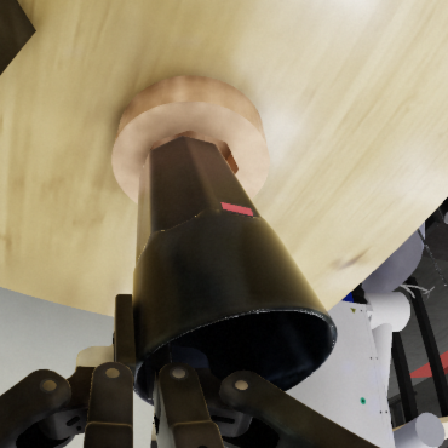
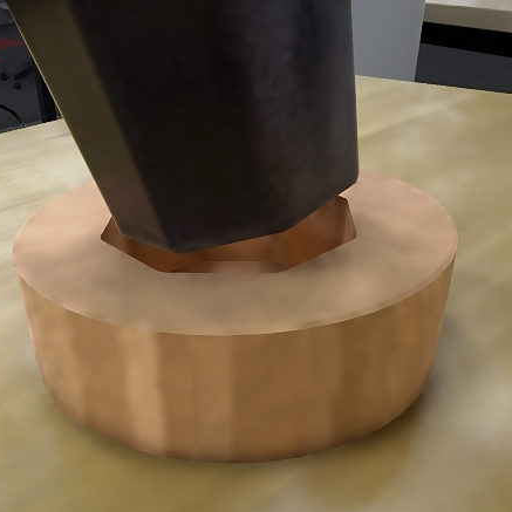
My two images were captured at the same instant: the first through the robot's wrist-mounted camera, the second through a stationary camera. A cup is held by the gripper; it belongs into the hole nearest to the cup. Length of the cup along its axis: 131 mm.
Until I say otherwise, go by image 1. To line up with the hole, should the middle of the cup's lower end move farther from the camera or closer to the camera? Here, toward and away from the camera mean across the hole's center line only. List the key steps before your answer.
Image 1: leading end at (183, 173), hole at (190, 169)
Image 2: leading end at (236, 191), hole at (227, 217)
Let g be the gap along the axis, d the offset away from image 1's camera, and s the offset to the right in image 1
s ≈ -4.2 mm
In image 1 it looks 2.8 mm out along the axis: 0.67 g + 0.74 d + 0.01 s = 2.8
In image 2 it looks 5.4 mm out along the axis: 0.93 g + 0.33 d + 0.18 s = 5.4
Solving: g = 7.7 mm, d = -3.2 mm
Answer: Farther
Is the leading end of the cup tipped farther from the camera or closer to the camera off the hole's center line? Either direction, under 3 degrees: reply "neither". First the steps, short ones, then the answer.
Leading end at (183, 173)
50 mm back along its center line: (198, 228)
If it were straight, that would be at (180, 239)
The difference has a component of 9.4 px closer to the camera
At about 1.23 px/mm, that's 9.4 / 1.23 = 7.6 mm
Its back end leans asin(7.6 / 50) = 9° that way, so its leading end points farther from the camera
Answer: Farther
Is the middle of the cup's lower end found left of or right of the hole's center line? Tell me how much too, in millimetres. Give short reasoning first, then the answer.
Leading end at (183, 173), hole at (190, 169)
Gap along the axis ≈ 7.8 mm
Pushed straight in, it lands at (183, 164)
Its miss has a component of 6.8 px left
Scale that way ≈ 1.63 px/mm
Offset = 6.8 / 1.63 = 4.2 mm
Answer: Left, 4.2 mm
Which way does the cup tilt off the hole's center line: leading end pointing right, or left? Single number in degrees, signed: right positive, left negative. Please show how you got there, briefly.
Leading end at (183, 173)
50 mm back along its center line: (198, 228)
If it were straight, that would be at (180, 239)
The difference has a component of 17.8 px right
At about 1.98 px/mm, that's 17.8 / 1.98 = 9.0 mm
Its back end leans asin(9.0 / 50) = 10° that way, so its leading end points left
Answer: -10
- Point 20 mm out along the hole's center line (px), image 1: (189, 192)
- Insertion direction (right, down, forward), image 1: [0.02, -0.62, 0.78]
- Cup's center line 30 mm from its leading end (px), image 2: (199, 48)
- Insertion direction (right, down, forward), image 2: [0.06, 0.84, 0.54]
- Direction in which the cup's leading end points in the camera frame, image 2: [0.29, 0.78, 0.55]
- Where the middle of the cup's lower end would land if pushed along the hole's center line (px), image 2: (237, 225)
